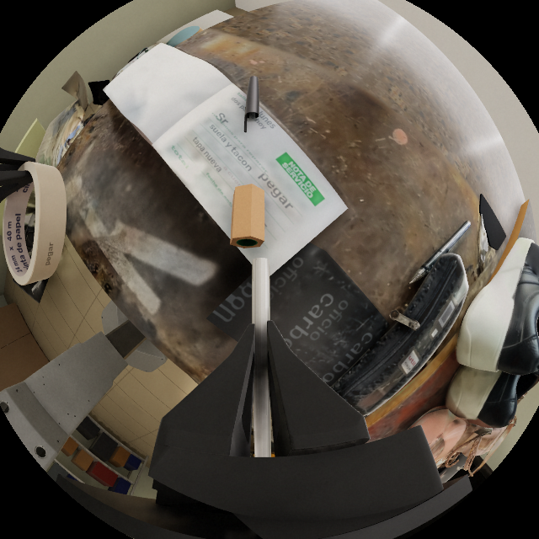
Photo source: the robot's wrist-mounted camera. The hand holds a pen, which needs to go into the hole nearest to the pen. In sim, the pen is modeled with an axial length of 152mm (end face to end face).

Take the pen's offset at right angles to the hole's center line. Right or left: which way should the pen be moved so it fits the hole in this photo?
left
